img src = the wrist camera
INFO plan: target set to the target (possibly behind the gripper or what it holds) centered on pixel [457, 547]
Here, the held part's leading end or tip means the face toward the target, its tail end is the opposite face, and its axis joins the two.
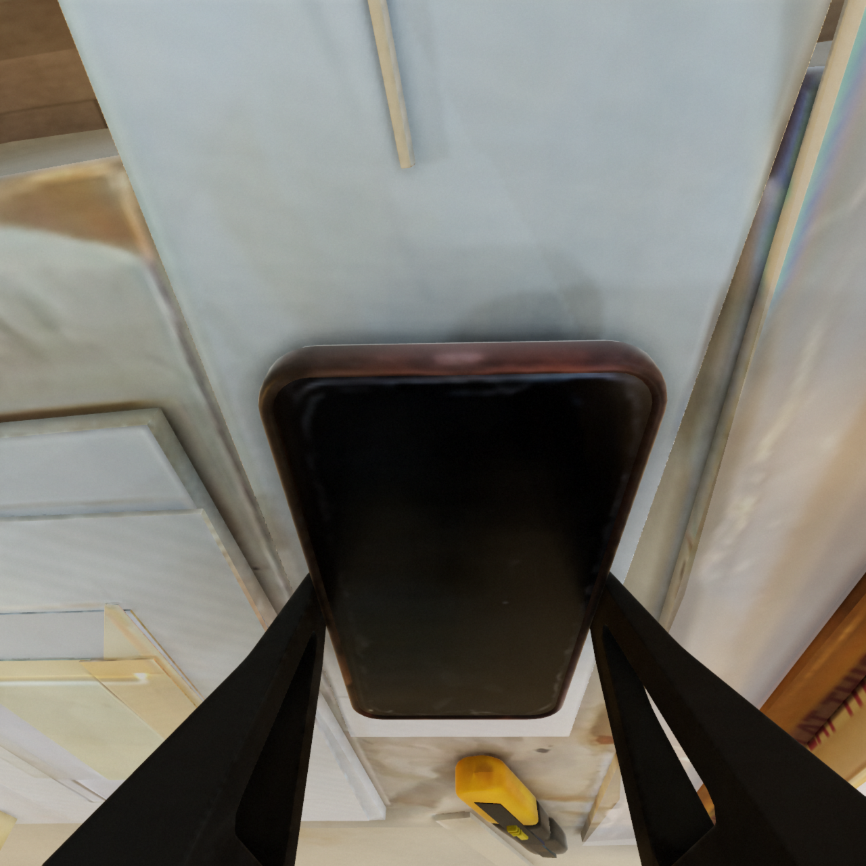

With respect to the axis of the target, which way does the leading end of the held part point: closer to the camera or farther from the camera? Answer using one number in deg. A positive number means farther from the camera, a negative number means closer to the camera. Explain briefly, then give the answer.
If it were straight, the held part would be seen about 55° from end-on
It's seen about 56° from end-on
Its tail end leans 56 - 55 = 1° farther from the camera, so its leading end points closer to the camera
Answer: -1

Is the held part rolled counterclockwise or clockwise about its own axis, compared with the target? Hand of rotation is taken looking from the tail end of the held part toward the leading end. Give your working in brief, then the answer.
Across its leading end, its midline runs from (326, 579) to (589, 577)
Matched to the target, that would run from (327, 581) to (590, 575)
So it's rolled about 2° clockwise
Answer: Clockwise

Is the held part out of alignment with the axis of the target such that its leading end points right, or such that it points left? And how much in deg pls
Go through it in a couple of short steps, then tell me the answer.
Leading end at (457, 578)
10 mm back along its center line: (458, 611)
If it were straight, that would be at (457, 611)
The difference has a component of 0.5 px right
At about 3.82 px/mm, that's 0.5 / 3.82 = 0.1 mm
Its tail end leans asin(0.1 / 10) = 1° that way, so its leading end points left
Answer: Left, 1°
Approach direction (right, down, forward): [0.02, -0.63, 0.78]
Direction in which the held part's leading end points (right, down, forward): [0.01, -0.64, 0.77]
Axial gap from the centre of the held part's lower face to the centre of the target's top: 10.1 mm
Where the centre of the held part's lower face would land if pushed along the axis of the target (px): (456, 549)
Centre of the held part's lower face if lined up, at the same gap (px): (457, 576)
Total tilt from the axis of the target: 1°
